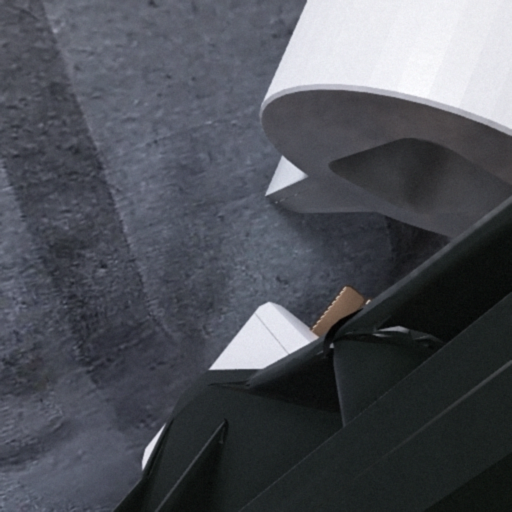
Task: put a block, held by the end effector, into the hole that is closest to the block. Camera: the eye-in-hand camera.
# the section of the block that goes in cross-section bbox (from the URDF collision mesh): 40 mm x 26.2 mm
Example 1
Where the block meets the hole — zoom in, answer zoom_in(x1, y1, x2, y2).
zoom_in(212, 70, 512, 370)
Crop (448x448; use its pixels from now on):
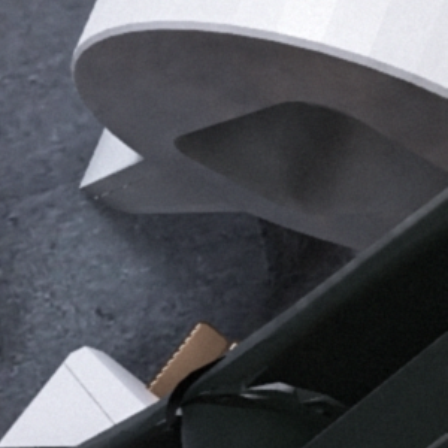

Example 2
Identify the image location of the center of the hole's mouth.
(305, 167)

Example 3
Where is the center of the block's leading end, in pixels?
(233, 339)

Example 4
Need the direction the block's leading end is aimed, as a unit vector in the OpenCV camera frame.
[0.63, -0.78, 0.01]

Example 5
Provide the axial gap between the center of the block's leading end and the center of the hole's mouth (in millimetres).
26.0 mm

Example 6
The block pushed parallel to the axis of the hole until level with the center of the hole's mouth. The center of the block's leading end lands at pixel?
(298, 178)

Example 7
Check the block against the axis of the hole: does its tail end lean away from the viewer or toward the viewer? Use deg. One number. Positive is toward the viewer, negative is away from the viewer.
-1

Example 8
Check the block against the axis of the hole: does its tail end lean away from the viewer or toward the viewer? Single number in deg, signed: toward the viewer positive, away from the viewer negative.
-1

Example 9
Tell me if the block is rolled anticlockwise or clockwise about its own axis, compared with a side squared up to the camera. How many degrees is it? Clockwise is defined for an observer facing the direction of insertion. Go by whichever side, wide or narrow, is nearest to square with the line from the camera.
Clockwise, 28°

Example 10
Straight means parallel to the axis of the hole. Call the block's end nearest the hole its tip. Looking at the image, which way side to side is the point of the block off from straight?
Right

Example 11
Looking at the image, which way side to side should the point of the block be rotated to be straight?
Left

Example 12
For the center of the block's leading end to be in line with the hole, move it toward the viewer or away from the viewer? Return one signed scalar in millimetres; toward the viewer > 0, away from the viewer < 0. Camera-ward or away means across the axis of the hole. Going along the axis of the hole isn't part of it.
5.7

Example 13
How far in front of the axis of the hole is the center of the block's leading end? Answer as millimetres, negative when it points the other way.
-5.7

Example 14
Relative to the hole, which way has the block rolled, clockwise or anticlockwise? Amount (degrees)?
0°

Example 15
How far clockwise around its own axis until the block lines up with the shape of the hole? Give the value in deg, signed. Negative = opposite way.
0
